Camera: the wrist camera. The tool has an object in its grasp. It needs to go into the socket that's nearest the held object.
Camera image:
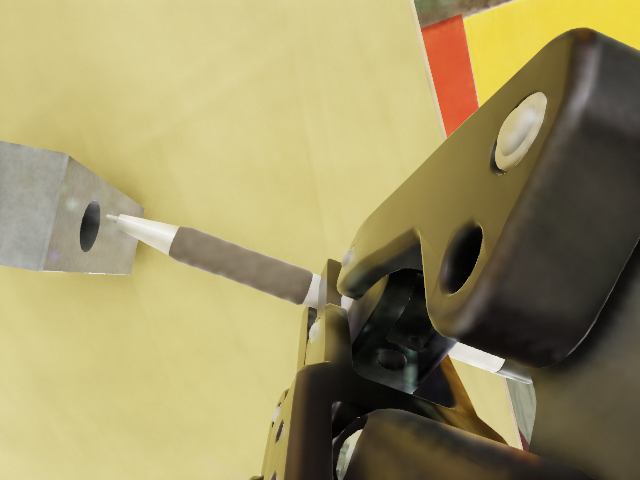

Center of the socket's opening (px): (90, 226)
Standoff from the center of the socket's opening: 2.3 mm
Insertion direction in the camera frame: [-0.98, -0.17, -0.14]
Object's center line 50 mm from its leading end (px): (283, 280)
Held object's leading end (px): (106, 216)
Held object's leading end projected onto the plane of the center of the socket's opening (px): (98, 215)
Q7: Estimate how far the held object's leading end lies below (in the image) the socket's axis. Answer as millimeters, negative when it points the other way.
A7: -3.2
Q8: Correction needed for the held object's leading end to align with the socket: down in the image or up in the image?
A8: Down
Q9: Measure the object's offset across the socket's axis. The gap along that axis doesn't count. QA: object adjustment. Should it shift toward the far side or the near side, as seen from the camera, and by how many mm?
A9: Near side, 4.0 mm
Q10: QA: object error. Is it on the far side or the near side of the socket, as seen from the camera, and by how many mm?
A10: Far side, 4.0 mm
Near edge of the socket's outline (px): (80, 224)
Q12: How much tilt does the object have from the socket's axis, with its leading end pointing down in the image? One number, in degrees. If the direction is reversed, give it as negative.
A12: -10
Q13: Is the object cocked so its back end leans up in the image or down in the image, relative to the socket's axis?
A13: Down
